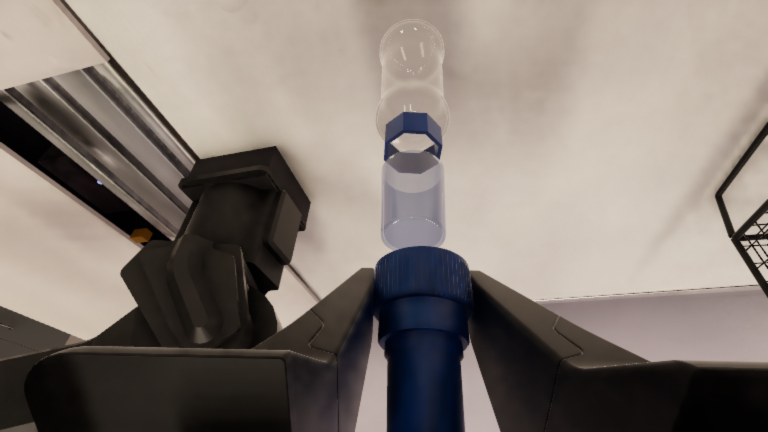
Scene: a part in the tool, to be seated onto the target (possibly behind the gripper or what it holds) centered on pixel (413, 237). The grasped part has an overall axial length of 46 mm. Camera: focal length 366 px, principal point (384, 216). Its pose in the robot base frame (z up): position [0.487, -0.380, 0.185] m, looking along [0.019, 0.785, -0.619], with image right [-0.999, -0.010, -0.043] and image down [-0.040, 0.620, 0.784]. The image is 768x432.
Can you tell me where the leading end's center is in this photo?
(421, 271)

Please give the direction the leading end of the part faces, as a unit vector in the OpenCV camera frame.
[0.04, -0.78, 0.63]

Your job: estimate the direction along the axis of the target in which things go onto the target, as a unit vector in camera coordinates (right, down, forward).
[0.04, -0.78, 0.62]

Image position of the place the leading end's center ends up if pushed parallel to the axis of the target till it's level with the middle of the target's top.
(420, 242)

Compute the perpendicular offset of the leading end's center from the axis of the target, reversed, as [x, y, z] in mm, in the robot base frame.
[2.5, -2.1, 0.0]

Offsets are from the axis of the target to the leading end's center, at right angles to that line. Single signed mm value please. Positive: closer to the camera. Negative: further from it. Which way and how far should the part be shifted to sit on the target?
2

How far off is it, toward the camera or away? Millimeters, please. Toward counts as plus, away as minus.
-2 mm

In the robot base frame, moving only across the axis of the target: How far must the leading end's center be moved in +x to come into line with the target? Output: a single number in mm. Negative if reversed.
3

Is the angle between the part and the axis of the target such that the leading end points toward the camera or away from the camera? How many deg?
away, 1°

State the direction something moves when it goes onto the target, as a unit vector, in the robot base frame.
[0.00, 0.00, -1.00]

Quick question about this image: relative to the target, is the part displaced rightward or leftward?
It's displaced rightward.

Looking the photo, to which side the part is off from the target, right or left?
Right

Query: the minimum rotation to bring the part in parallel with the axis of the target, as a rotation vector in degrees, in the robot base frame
[-1, 0, 0]
